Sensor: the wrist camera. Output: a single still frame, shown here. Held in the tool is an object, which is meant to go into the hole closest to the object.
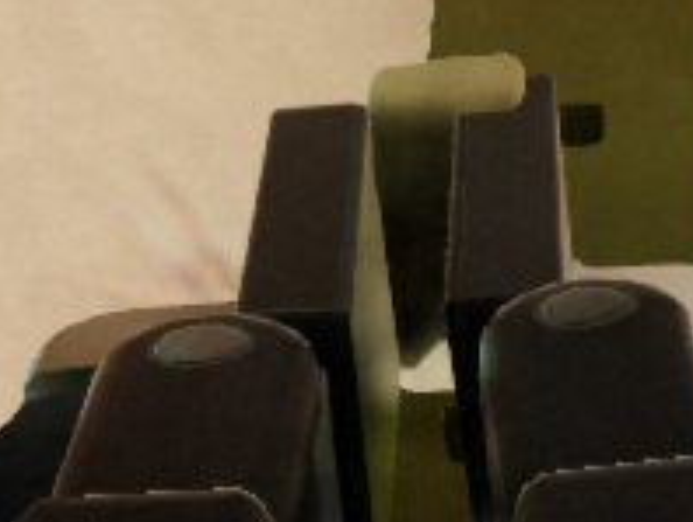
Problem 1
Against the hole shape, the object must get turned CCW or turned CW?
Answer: CCW
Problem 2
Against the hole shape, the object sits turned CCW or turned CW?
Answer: CW
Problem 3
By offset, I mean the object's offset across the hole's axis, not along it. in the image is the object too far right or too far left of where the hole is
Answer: too far left
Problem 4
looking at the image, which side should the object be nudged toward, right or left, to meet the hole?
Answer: right
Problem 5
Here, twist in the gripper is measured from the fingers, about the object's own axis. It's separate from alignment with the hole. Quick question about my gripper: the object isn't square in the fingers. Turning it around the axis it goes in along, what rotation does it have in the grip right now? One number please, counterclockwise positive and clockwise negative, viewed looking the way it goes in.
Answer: -8°
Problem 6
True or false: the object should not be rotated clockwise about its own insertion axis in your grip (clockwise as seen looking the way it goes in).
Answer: True
